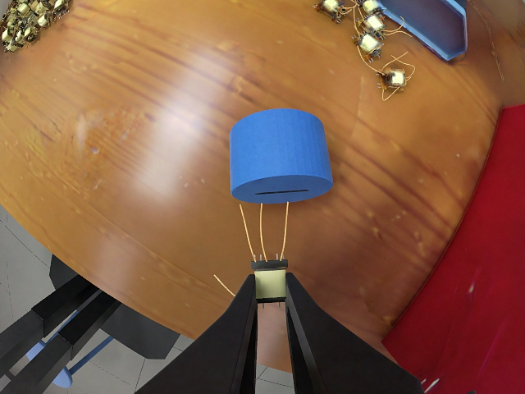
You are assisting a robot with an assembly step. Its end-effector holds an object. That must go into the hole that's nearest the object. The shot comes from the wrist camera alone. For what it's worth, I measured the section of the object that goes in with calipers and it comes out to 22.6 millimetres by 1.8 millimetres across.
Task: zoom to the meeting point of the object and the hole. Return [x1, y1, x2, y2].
[150, 150, 330, 330]
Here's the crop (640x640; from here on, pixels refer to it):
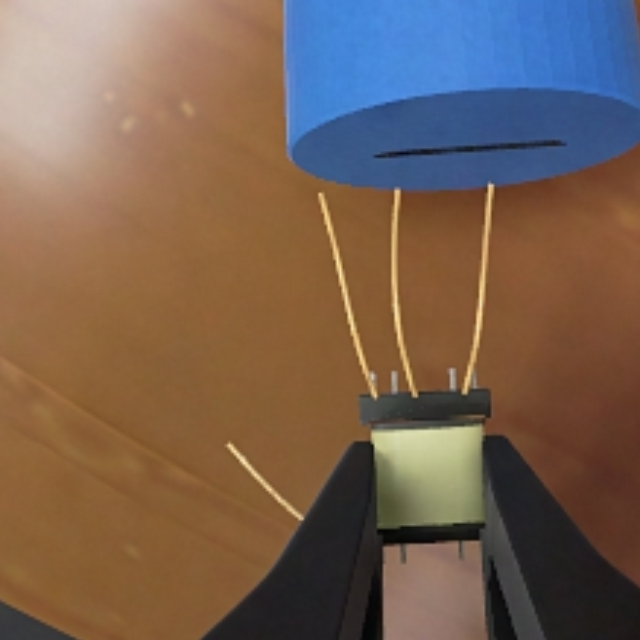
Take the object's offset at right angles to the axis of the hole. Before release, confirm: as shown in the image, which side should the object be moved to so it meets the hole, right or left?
Right
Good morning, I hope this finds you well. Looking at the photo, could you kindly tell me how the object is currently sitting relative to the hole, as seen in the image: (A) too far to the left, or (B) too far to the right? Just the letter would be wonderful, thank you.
A
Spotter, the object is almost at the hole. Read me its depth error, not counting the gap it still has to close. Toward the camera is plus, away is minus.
+9.5 mm
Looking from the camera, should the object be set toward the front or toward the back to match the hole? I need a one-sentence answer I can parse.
It should be set toward the back.
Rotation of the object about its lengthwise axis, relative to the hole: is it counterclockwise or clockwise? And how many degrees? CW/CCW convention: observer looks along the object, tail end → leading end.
1° clockwise
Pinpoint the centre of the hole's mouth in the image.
(471, 148)
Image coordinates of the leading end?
(406, 188)
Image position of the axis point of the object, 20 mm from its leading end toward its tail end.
(414, 344)
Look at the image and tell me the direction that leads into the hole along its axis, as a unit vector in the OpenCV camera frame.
[-0.06, -0.97, 0.25]
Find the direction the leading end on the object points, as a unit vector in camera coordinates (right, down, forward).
[-0.05, -0.97, 0.24]
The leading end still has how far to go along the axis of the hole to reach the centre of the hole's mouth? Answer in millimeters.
7.1 mm
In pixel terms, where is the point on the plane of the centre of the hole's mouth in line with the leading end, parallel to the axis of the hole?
(402, 134)
